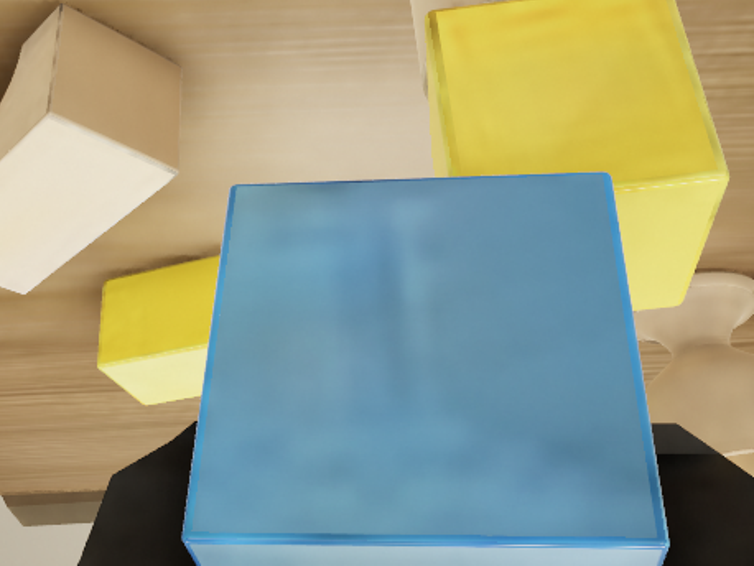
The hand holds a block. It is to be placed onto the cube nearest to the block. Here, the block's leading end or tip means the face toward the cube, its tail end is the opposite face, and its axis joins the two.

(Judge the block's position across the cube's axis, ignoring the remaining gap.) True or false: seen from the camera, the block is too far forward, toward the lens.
True
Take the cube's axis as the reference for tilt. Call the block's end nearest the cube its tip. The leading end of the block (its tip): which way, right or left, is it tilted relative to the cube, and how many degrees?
Right, 5°
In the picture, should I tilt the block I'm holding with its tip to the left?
Yes
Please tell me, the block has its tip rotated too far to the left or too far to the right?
Too far to the right.
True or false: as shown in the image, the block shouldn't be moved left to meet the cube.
True
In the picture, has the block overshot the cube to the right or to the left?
It has overshot to the left.
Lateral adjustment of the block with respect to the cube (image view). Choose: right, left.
Right
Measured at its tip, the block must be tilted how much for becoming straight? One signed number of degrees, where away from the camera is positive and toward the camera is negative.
-8°
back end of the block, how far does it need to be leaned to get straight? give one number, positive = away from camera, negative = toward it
+8°
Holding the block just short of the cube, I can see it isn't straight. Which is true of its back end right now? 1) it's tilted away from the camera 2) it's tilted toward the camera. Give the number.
2
